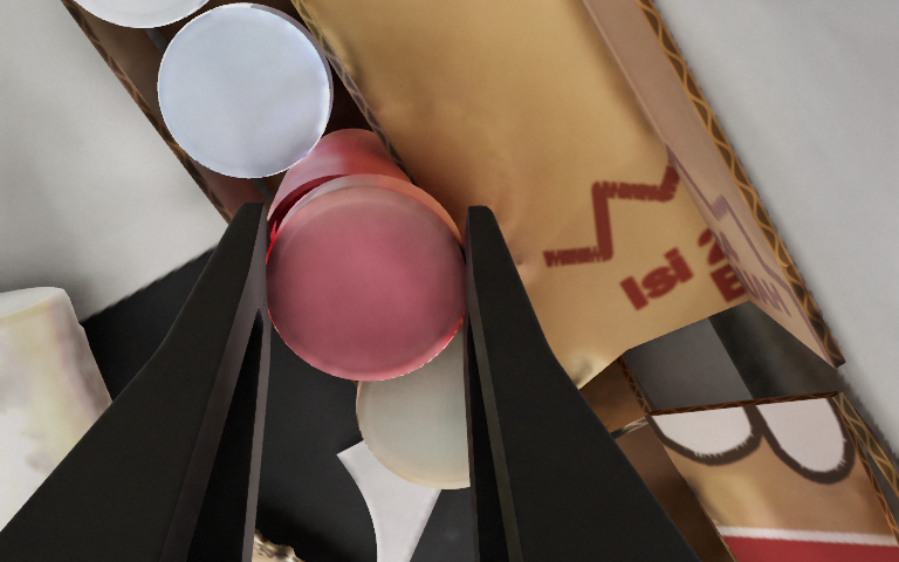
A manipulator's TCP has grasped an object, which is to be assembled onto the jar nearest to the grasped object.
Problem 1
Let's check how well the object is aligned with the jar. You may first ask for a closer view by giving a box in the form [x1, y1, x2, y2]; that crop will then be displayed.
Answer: [190, 70, 520, 400]
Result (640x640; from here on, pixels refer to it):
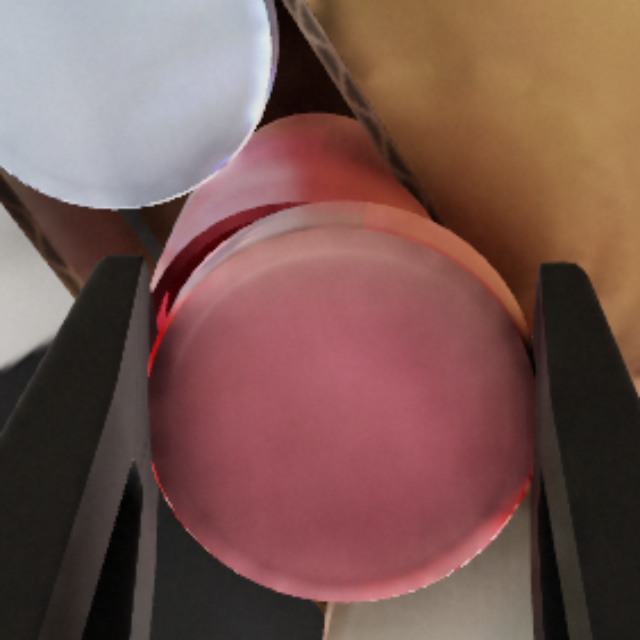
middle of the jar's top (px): (298, 355)
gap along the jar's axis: 1.5 mm
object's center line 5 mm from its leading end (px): (344, 405)
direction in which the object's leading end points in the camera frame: [-0.03, -0.30, 0.95]
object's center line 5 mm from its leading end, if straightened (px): (346, 406)
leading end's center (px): (347, 387)
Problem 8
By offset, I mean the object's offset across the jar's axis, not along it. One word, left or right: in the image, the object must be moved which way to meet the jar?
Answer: left
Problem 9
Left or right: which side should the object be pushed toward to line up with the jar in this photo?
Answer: left
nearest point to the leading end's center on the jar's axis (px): (297, 360)
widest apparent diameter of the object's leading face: 382 px
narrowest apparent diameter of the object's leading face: 361 px
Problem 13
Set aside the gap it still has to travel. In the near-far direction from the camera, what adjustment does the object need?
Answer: Move it nearer the camera.
